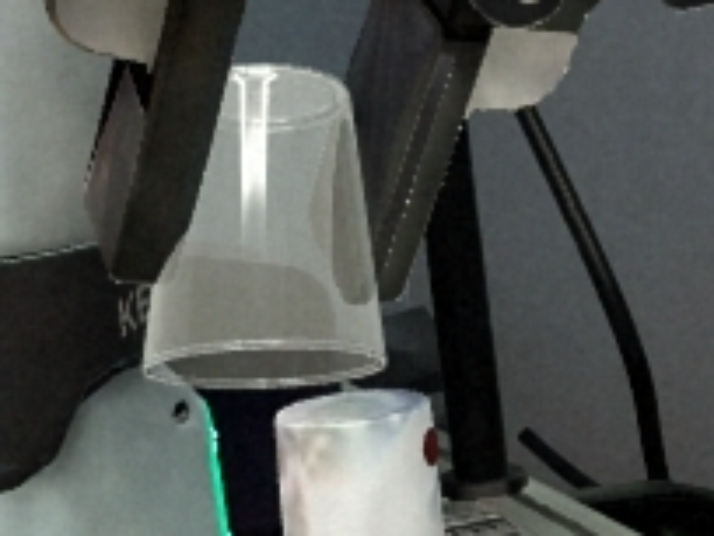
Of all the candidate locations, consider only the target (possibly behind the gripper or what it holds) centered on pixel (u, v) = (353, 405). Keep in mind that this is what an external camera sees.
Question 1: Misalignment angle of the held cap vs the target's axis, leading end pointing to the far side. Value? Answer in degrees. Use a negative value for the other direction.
-19.0
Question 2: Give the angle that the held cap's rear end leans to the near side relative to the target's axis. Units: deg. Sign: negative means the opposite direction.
-19.0
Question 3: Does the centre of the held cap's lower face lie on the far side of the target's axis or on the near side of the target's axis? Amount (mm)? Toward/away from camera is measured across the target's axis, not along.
2.6 mm to the far side
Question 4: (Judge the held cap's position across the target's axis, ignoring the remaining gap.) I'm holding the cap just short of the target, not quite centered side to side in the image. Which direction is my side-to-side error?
Leftward.
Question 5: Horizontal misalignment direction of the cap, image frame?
left
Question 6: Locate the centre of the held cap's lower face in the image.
(265, 369)
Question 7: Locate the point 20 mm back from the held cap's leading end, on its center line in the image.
(264, 198)
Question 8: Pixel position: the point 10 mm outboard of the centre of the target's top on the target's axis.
(345, 316)
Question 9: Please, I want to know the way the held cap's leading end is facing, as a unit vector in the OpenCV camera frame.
[0.06, 0.95, -0.31]
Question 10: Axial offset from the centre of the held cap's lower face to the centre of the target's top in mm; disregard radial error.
4.6 mm
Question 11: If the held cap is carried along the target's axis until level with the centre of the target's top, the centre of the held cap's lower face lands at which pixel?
(269, 410)
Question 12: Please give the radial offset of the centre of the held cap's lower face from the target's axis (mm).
9.6
